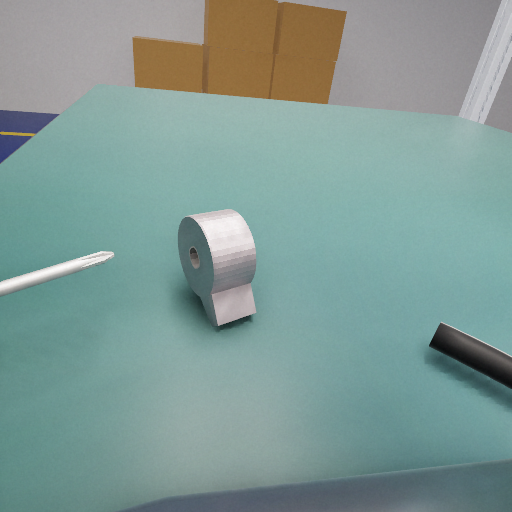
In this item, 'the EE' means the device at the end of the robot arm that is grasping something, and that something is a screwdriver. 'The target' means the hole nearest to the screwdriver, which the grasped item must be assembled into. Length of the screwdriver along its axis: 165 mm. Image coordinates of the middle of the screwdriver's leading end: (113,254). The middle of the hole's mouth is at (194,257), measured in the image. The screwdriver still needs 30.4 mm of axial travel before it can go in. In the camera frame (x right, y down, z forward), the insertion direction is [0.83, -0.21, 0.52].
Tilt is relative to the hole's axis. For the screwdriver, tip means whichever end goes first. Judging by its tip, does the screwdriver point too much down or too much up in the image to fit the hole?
up
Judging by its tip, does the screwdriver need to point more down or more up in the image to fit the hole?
down
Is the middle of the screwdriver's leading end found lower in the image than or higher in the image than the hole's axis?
Higher
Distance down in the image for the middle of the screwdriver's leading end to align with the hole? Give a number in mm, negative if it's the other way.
7
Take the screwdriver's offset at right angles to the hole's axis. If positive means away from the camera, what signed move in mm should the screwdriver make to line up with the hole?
+6 mm
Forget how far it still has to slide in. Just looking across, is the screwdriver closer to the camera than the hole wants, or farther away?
closer
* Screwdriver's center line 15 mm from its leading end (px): (66,268)
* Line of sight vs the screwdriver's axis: 76 degrees
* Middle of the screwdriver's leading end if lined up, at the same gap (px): (114,275)
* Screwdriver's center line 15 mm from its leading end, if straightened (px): (64,263)
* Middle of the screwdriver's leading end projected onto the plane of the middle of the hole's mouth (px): (196,237)
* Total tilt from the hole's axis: 7 degrees
